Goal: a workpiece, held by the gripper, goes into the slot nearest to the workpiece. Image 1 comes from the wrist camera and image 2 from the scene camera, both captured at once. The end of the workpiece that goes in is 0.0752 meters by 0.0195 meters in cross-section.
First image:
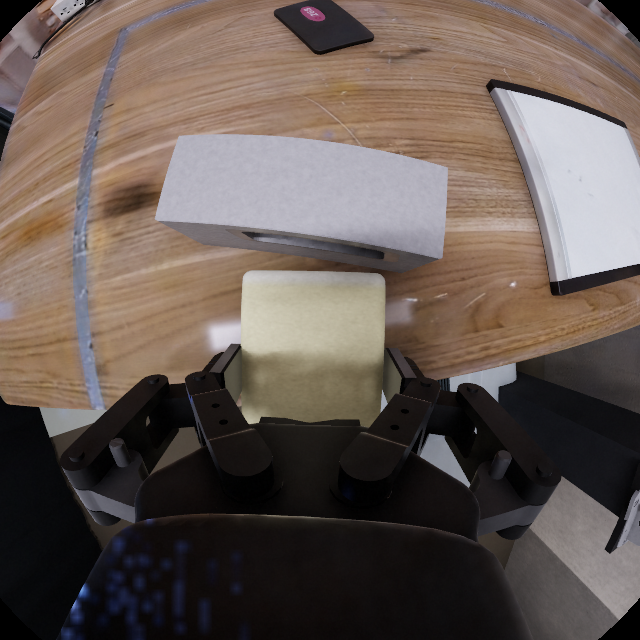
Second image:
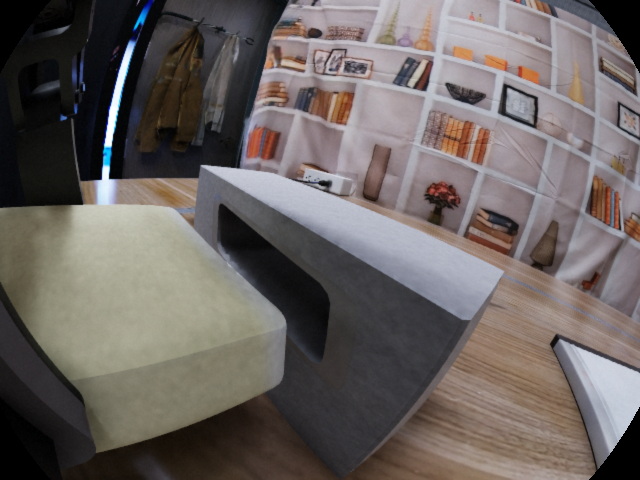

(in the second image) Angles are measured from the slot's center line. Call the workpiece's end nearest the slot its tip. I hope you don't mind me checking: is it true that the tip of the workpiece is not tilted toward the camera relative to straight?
Yes
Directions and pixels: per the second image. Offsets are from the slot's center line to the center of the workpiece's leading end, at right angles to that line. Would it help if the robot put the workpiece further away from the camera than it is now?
Yes
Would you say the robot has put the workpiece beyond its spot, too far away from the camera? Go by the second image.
No
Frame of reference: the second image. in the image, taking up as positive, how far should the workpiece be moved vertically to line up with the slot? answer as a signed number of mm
+1.1 mm
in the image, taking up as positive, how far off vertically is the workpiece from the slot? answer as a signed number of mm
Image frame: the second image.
-1.1 mm
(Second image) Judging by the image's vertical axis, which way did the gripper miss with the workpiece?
Down
